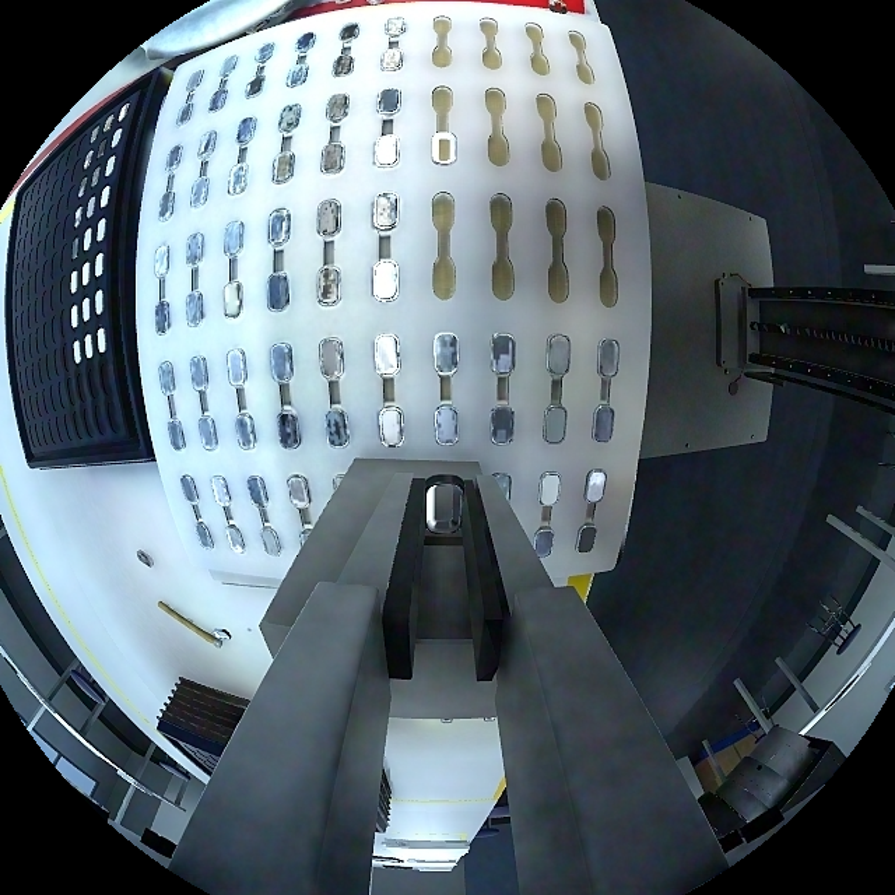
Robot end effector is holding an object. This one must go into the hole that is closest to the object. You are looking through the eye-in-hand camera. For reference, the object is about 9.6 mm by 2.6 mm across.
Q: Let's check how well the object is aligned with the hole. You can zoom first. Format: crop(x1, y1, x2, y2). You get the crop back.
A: crop(360, 440, 500, 580)
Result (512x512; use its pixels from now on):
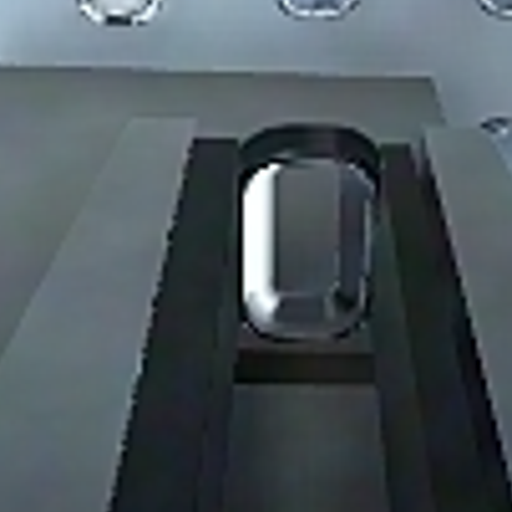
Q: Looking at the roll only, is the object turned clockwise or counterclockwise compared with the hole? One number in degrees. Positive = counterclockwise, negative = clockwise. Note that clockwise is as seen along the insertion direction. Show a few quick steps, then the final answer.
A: Across its leading end, its midline runs from [241, 335] to [364, 334]
Matched to the hole, that would run from [241, 334] to [364, 335]
So it's rolled about 2° counterclockwise
=> 2
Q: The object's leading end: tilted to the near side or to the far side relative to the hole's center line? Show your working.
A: If it were straight, the object would be seen about 58° from end-on
It's seen about 47° from end-on
Its back end leans 58 - 47 = 11° to the near side, so its leading end points to the far side
=> far side
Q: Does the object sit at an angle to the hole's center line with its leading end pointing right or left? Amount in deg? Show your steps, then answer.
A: Leading end at [303, 334]
10 mm back along its center line: [307, 214]
If it were straight, that would be at [308, 198]
The difference has a component of 0.5 px left
At about 16.14 px/mm, that's 0.5 / 16.14 = 0.0 mm
Its back end leans asin(0.0 / 10) = 0° that way
=> 0°
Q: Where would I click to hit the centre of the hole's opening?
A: [300, 368]
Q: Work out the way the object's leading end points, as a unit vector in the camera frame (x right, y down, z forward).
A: [-0.03, 0.88, 0.48]
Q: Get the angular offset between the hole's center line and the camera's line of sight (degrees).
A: 56
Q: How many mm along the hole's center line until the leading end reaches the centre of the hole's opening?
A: 1.2 mm
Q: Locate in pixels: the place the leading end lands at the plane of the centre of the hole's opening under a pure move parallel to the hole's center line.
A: [302, 349]
